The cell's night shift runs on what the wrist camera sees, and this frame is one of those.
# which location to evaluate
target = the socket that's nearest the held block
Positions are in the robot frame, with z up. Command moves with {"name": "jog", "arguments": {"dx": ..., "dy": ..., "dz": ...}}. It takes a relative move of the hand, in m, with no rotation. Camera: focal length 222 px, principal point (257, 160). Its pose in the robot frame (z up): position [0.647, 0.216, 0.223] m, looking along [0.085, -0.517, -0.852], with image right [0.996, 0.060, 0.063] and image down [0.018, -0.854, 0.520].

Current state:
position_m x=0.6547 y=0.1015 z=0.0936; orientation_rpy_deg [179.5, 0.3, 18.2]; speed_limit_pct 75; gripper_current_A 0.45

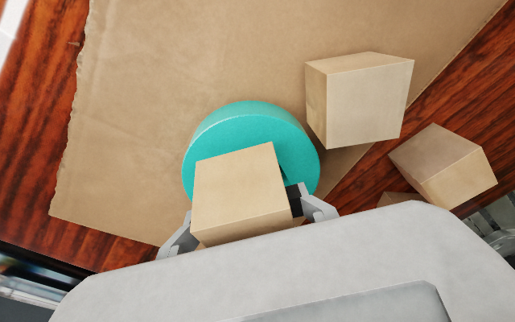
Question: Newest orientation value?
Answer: [179.5, 0.3, 18.2]
